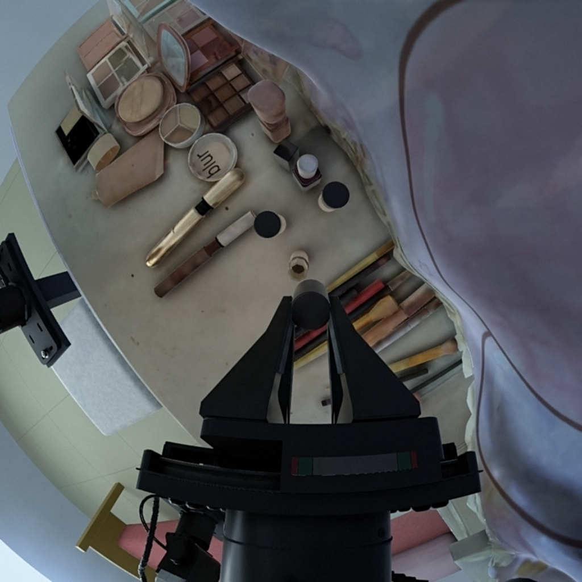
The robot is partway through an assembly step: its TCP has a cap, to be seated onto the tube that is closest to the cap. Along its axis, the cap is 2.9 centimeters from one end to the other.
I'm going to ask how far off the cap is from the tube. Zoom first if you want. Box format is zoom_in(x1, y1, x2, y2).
zoom_in(250, 240, 350, 340)
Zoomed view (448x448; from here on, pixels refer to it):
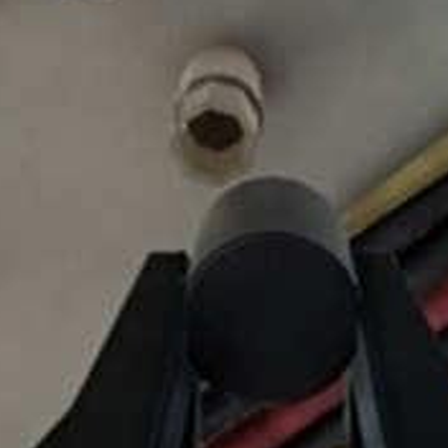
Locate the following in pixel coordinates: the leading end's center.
(271, 250)
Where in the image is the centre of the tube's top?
(213, 144)
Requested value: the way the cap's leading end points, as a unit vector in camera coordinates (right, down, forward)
[0.07, -0.24, 0.97]
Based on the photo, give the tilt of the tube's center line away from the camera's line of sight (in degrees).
10
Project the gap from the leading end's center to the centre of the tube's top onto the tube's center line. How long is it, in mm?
Hard to tell when looking along the axis: probably 45 to 66 mm. A look from the side would help.
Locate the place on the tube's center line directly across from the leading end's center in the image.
(204, 211)
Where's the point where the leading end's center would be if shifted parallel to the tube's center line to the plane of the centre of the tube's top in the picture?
(264, 173)
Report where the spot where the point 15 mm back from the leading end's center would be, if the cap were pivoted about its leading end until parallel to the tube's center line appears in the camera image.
(274, 283)
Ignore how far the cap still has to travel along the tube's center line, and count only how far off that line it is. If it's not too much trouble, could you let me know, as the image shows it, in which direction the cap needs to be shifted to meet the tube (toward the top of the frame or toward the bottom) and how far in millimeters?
Toward the top of the frame, 4.7 mm
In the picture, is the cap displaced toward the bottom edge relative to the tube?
Yes
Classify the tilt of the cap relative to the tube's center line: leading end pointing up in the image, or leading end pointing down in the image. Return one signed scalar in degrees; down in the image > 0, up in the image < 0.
0
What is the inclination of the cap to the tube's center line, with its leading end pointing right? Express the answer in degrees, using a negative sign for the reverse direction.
+1
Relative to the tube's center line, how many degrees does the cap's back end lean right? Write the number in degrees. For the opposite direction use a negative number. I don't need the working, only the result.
-1
